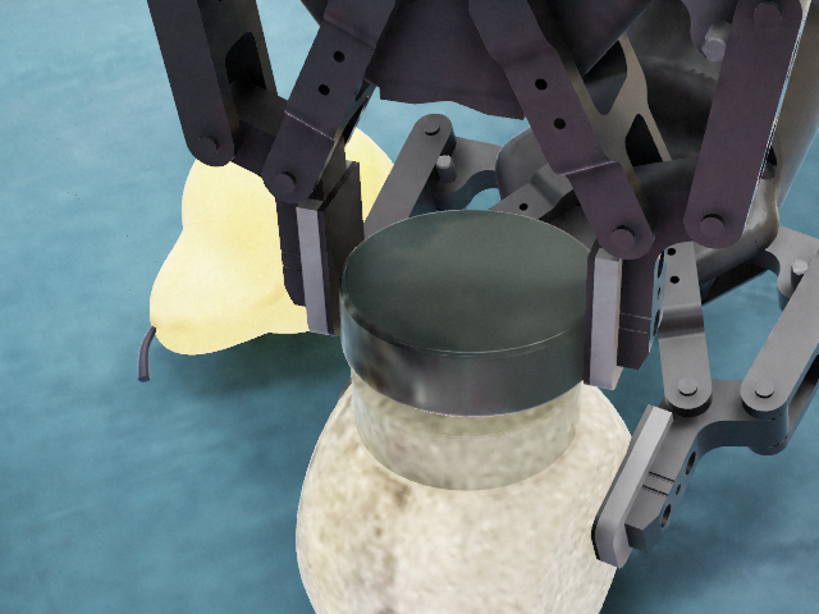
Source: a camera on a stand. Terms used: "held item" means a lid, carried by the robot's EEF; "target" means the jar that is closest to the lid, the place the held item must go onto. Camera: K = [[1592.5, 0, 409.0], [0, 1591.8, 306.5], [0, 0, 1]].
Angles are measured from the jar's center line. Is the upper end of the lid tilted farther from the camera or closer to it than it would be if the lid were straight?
farther
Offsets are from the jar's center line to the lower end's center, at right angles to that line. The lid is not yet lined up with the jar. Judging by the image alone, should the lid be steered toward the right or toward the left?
Toward the left
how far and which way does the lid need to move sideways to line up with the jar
1.1 mm left
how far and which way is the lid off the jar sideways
1.1 mm right
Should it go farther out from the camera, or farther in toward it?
Farther in toward the camera, 1.3 mm.
